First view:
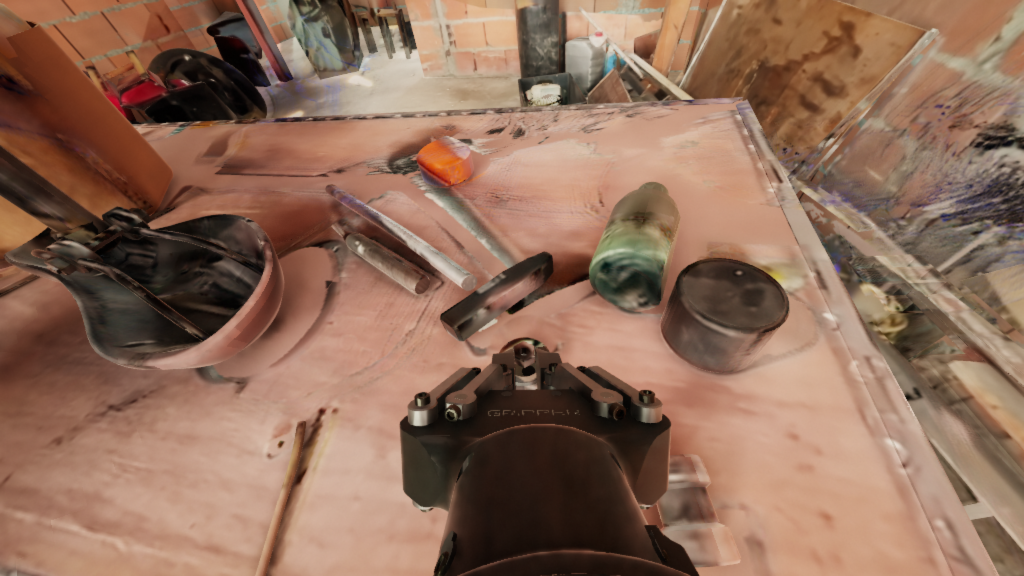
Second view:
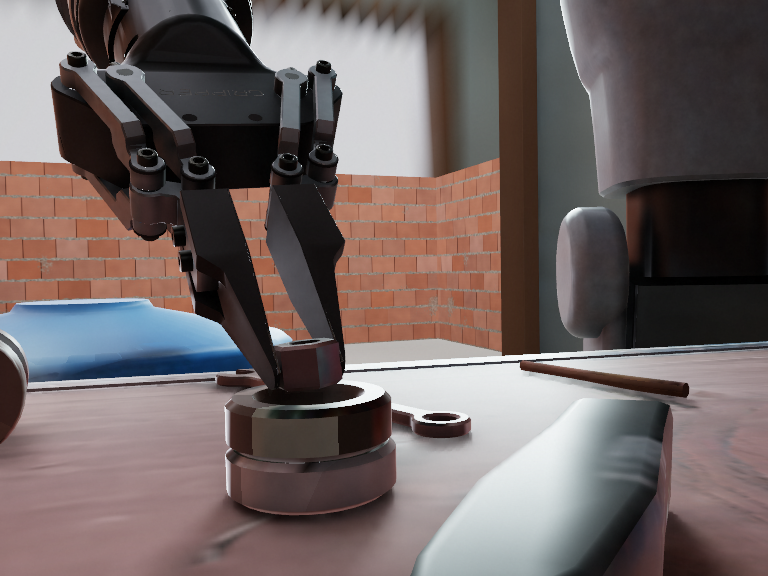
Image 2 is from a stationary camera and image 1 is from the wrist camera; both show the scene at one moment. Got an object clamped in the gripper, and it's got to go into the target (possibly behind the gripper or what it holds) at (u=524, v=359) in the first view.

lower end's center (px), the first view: (523, 358)
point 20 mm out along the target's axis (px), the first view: (521, 343)
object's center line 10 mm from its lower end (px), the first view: (523, 350)
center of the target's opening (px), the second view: (308, 393)
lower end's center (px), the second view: (309, 385)
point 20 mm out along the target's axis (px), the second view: (307, 307)
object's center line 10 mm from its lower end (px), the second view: (304, 342)
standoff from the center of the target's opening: 2 mm
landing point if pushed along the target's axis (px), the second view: (309, 393)
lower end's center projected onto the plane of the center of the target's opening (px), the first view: (523, 359)

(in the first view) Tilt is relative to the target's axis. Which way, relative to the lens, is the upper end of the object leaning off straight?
Toward the lens

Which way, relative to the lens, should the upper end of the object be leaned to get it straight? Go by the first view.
Away from the lens

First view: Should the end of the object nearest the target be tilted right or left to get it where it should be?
right

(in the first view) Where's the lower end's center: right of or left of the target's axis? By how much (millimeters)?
0 mm
